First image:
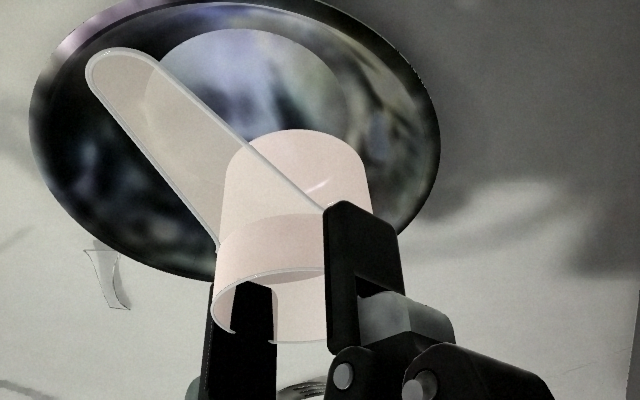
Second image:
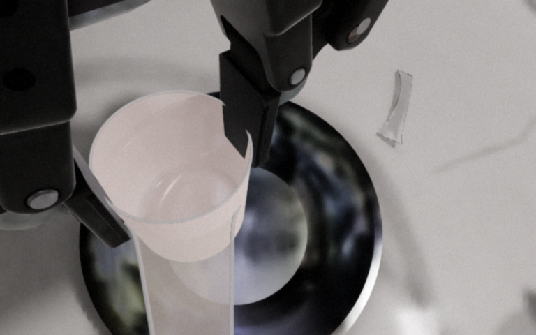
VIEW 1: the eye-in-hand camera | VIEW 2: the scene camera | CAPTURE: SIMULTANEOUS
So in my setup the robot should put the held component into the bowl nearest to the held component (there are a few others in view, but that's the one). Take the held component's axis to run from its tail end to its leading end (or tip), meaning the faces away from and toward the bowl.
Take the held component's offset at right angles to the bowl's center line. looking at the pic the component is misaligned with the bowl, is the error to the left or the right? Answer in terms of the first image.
to the right
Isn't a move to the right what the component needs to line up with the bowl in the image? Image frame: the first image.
No
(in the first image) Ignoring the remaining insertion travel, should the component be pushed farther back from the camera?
Yes.
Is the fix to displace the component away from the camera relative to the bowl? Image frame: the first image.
Yes
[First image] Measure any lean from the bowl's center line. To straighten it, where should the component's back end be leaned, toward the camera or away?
It should be leaned toward the camera.
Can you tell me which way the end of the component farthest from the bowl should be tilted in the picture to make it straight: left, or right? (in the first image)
Left
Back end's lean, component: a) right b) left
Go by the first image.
a
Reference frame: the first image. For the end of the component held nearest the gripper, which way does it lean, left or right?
right
